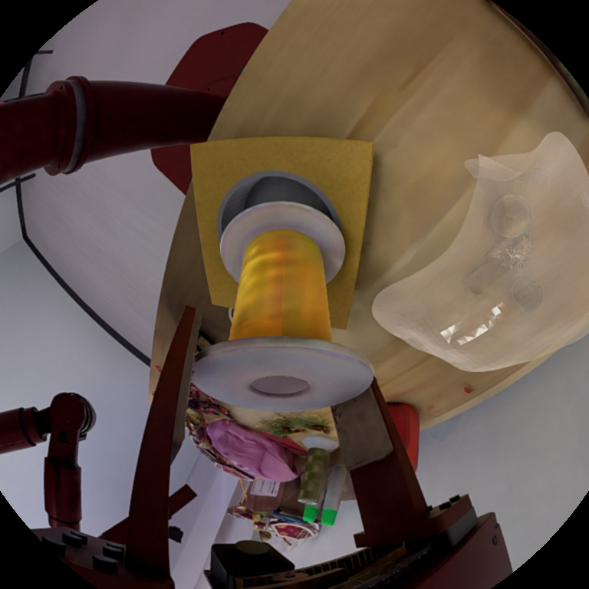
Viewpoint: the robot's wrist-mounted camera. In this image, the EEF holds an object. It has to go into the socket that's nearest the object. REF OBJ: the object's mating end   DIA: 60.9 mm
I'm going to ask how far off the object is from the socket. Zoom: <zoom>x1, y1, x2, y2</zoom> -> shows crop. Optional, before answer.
<zoom>80, 150, 390, 460</zoom>
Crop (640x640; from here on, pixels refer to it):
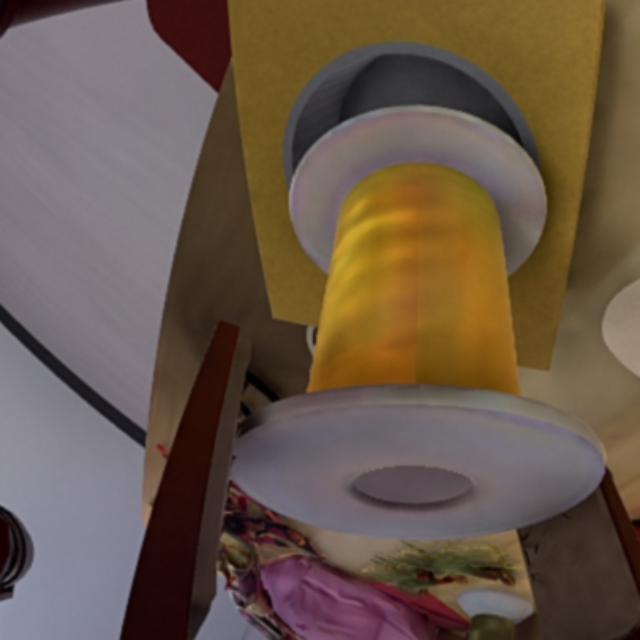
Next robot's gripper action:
Tilt the object's back end 15° left and 15° up in the image, pivoting on its leading end. Move the object 9.0 mm left and 3.2 mm up in the image. Then guide it straight in.
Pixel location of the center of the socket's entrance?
[401, 177]
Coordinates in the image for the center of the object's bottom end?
[417, 215]
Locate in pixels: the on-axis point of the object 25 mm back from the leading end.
[413, 296]
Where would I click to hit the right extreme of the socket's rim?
[528, 190]
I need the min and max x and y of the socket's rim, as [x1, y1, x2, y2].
[292, 53, 528, 282]
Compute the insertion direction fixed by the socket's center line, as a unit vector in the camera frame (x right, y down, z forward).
[0.25, -0.55, 0.80]
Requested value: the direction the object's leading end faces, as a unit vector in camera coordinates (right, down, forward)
[-0.01, -0.76, 0.65]
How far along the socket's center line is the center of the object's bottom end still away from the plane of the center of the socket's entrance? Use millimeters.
15.4 mm
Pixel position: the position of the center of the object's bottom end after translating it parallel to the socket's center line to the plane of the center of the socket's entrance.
[434, 191]
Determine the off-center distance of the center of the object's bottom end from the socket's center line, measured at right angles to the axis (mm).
9.6
